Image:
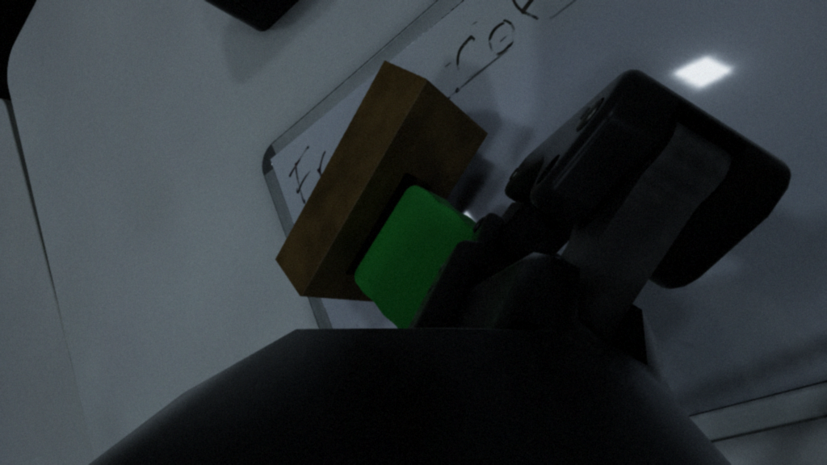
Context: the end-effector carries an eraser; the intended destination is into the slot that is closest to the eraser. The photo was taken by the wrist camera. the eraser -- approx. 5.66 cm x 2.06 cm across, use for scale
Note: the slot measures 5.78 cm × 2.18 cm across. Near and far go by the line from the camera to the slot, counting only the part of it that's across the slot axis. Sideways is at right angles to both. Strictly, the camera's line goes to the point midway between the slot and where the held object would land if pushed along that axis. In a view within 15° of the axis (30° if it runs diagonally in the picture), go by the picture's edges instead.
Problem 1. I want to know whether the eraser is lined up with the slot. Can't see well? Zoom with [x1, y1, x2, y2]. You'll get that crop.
[250, 80, 460, 290]
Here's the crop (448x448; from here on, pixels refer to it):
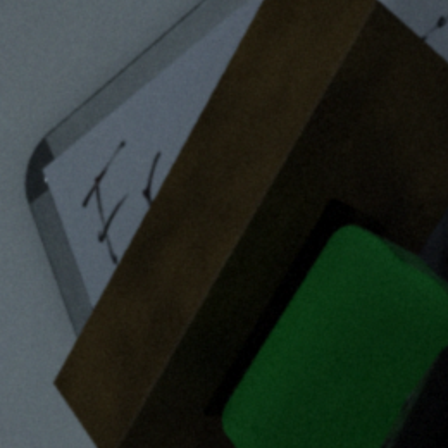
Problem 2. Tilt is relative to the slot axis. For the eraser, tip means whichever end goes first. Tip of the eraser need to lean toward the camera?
No
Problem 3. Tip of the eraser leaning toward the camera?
Yes
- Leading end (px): x=303, y=328
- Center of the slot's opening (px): x=296, y=319
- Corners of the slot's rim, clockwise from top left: x=332, y=196, x=389, y=226, x=267, y=422, x=202, y=413
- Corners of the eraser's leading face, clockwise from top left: x=337, y=222, x=387, y=245, x=274, y=419, x=217, y=413
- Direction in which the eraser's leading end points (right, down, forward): [-0.63, -0.55, 0.55]
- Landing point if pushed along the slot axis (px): x=295, y=321
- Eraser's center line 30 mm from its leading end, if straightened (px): x=386, y=404
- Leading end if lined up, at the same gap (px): x=304, y=326
